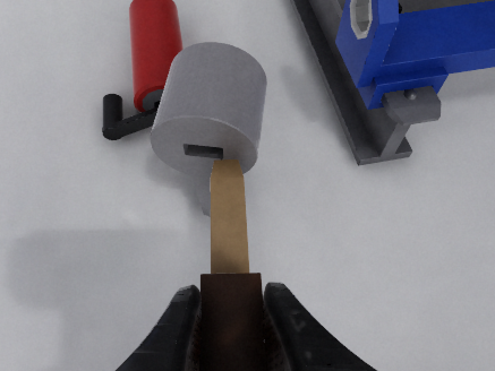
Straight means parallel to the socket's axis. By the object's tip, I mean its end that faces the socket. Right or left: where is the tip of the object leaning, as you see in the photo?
left
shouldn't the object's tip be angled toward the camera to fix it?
yes
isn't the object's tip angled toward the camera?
no
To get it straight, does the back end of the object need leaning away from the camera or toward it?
Away from the camera
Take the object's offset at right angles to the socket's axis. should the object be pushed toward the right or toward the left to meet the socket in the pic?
toward the left
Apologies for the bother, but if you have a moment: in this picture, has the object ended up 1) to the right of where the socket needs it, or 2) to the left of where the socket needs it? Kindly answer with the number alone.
1
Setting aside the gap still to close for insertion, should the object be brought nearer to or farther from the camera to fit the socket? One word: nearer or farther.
nearer
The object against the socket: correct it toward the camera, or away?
toward the camera
